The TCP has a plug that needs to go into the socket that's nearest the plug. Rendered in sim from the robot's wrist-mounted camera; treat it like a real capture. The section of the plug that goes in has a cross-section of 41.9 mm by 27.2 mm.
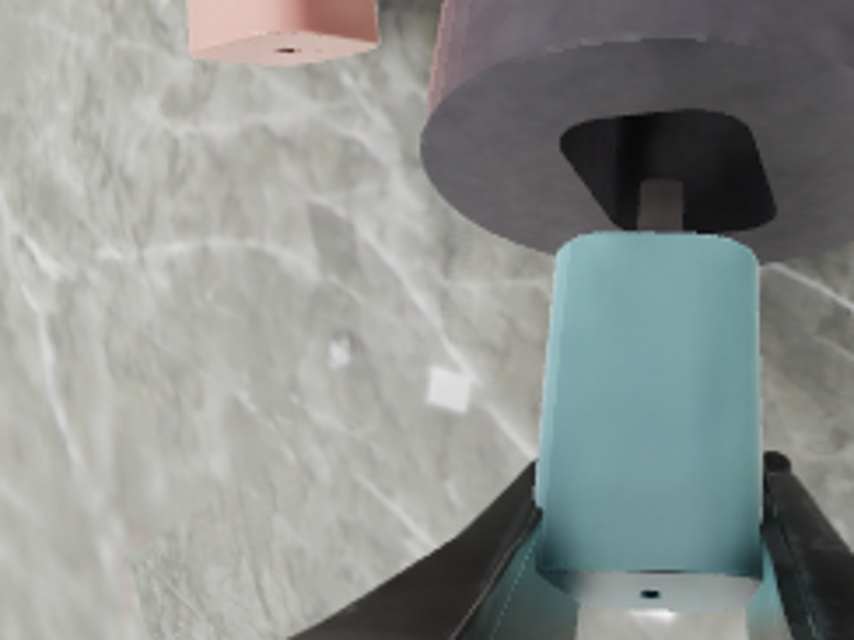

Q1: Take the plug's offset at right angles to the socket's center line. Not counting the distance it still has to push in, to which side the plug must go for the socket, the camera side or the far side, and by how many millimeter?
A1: To the far side, 5.8 mm.
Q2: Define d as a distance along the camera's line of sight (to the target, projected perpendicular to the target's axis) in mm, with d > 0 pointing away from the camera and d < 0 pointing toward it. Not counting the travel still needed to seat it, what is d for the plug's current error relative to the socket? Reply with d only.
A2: -5.8
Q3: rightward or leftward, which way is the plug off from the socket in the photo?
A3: leftward
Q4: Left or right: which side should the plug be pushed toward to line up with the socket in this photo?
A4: right
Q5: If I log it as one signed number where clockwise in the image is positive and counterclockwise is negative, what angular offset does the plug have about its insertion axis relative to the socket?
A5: 13°
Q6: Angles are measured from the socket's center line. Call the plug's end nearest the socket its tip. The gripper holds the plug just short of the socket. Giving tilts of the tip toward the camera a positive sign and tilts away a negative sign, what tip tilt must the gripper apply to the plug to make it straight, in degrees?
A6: +5°
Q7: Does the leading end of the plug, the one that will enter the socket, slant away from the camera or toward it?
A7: away
